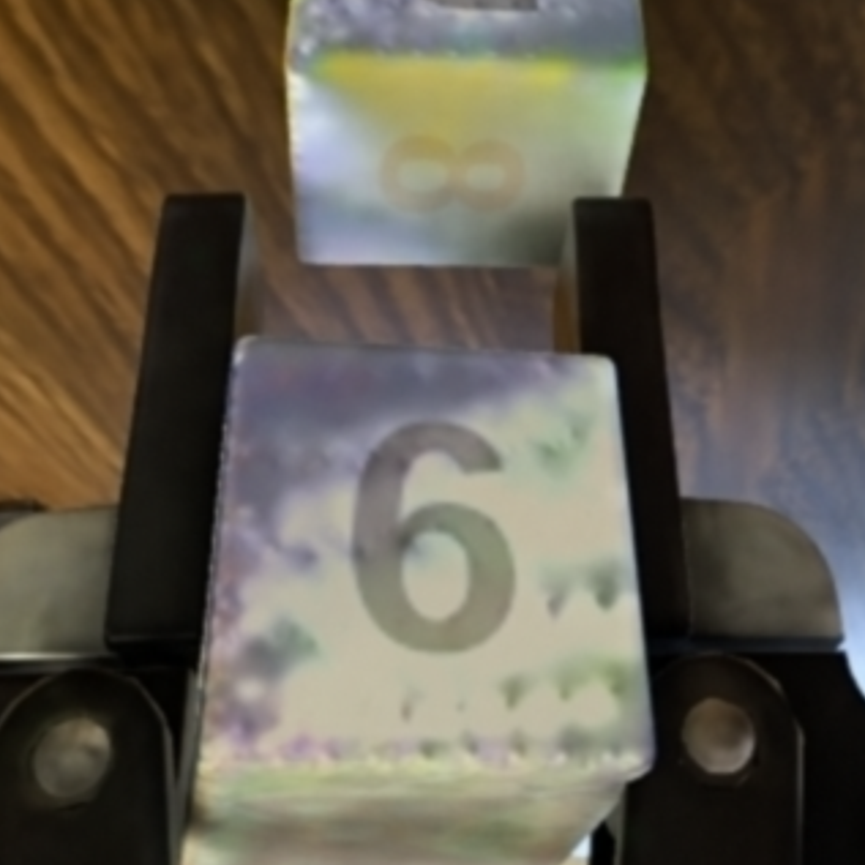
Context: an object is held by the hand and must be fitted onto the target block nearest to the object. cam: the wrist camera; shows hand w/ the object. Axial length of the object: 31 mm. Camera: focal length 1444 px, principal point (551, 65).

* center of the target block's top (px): (460, 177)
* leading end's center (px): (402, 430)
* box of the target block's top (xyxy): [282, 60, 652, 272]
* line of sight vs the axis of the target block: 53°
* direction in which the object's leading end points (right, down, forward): [-0.06, -0.75, 0.66]
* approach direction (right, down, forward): [-0.05, -0.75, 0.66]
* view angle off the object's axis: 63°
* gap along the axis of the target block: 1.9 cm
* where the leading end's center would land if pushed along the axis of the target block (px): (406, 245)
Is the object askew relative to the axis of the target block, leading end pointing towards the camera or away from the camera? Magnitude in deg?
0°
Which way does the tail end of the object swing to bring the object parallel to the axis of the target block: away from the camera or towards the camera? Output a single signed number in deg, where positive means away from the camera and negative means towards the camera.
0
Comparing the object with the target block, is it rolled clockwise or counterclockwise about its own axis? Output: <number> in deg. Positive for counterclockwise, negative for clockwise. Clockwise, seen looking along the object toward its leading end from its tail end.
-8
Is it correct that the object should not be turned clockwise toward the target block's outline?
Yes
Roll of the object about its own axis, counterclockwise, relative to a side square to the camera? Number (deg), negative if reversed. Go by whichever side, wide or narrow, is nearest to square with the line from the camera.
-9
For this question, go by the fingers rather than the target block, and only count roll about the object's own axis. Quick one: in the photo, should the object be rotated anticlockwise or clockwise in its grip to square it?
It should be rotated anticlockwise in its grip.
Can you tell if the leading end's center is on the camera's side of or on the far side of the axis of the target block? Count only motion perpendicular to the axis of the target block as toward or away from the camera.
far side
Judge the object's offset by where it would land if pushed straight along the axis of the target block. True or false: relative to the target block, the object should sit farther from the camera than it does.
False
